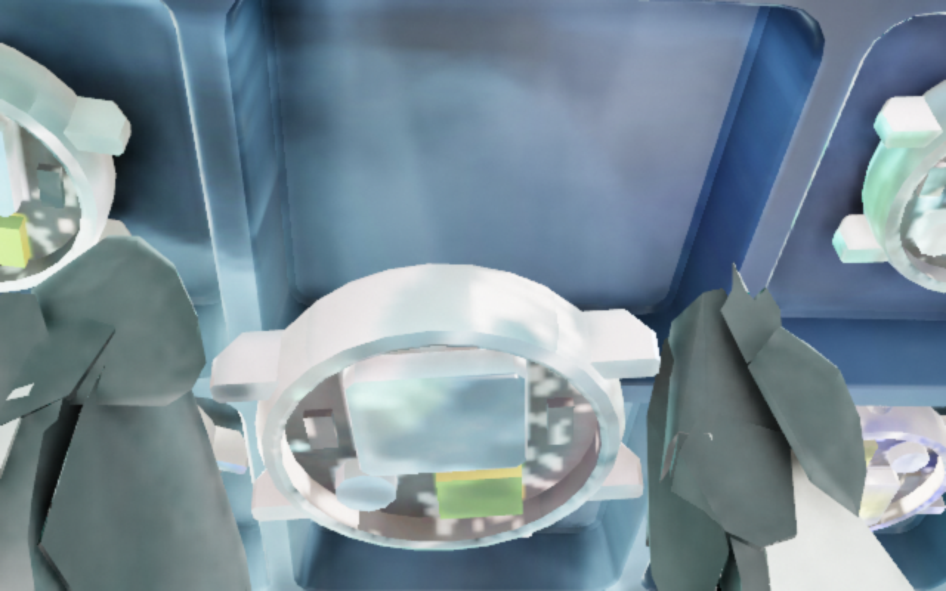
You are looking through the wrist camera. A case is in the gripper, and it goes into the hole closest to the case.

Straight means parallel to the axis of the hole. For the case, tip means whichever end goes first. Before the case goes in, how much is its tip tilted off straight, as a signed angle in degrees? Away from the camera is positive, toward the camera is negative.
+4°

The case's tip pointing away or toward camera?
away

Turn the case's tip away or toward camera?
toward

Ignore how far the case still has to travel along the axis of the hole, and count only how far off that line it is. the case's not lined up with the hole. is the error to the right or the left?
to the left
